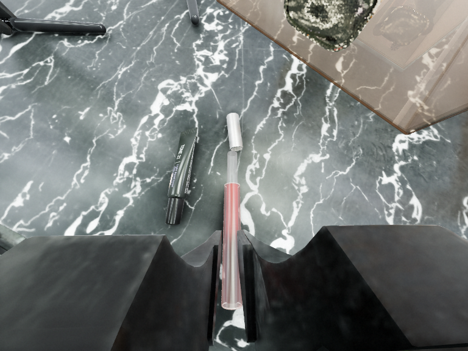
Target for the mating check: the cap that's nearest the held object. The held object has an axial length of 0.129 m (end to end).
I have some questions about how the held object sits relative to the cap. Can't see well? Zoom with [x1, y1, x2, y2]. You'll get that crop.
[200, 120, 300, 220]
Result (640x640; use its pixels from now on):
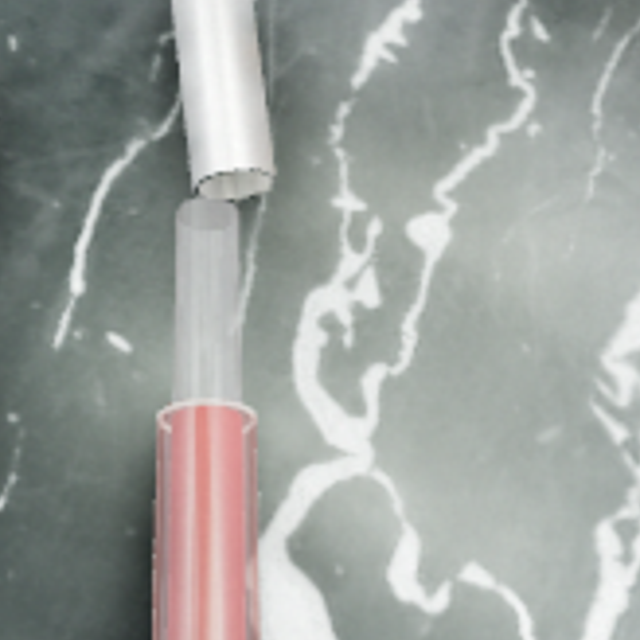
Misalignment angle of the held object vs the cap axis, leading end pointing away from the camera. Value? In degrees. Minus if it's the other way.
+14
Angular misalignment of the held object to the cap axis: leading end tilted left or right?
right
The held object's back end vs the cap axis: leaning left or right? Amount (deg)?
left, 5°
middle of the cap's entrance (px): (234, 185)
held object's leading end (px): (207, 214)
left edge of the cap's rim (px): (199, 190)
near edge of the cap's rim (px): (233, 172)
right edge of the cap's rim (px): (269, 181)
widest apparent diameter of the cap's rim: 71 px
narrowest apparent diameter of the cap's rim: 26 px
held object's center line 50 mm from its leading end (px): (206, 502)
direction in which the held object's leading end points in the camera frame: [0.00, -0.90, 0.43]
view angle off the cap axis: 68°
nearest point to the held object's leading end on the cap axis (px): (237, 208)
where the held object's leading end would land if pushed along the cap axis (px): (205, 192)
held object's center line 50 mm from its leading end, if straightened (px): (241, 513)
